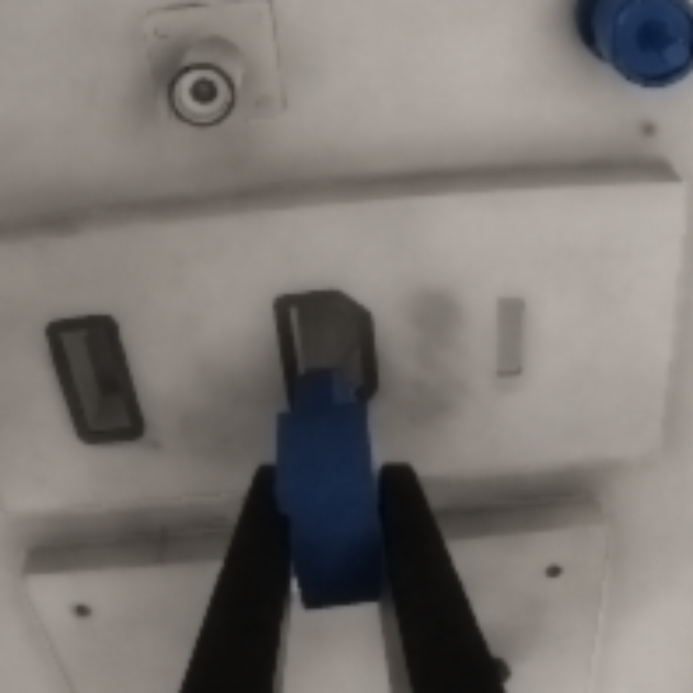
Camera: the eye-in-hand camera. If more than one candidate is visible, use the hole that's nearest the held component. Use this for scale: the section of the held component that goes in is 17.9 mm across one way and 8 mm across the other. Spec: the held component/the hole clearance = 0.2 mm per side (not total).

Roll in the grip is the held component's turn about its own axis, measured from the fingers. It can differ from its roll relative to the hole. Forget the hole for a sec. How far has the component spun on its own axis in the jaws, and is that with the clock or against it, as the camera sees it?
8 degrees against the clock

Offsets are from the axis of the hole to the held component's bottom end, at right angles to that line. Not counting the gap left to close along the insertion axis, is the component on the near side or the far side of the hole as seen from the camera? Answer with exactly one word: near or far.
far

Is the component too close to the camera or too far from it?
Too far

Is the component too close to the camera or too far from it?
Too far
